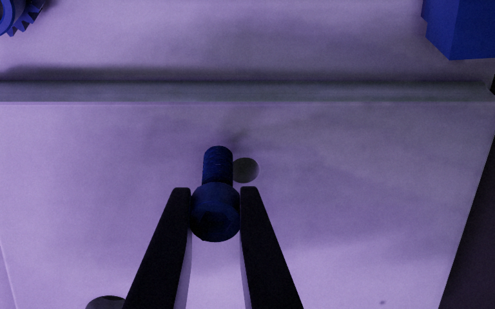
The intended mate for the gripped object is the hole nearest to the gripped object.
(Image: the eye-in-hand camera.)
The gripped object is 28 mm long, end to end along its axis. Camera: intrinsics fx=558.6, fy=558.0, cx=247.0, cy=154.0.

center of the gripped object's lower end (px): [218, 156]
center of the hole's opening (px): [244, 170]
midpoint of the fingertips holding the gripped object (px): [211, 194]
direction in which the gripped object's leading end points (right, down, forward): [-0.01, -0.54, 0.84]
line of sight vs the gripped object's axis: 33 degrees
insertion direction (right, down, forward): [-0.09, -0.53, 0.84]
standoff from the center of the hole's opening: 6 mm
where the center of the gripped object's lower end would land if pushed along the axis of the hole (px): [217, 145]
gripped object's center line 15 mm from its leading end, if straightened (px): [221, 188]
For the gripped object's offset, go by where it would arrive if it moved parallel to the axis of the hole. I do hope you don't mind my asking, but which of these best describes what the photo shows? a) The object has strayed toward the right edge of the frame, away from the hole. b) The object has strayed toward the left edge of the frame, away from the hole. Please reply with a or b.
b
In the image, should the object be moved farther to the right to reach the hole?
Yes
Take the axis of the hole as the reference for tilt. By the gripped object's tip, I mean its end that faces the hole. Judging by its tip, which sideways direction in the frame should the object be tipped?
Left
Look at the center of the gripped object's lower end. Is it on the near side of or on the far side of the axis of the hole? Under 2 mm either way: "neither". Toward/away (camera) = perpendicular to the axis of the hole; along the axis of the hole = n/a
near side
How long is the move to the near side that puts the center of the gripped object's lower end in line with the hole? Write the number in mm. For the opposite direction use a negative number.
-10
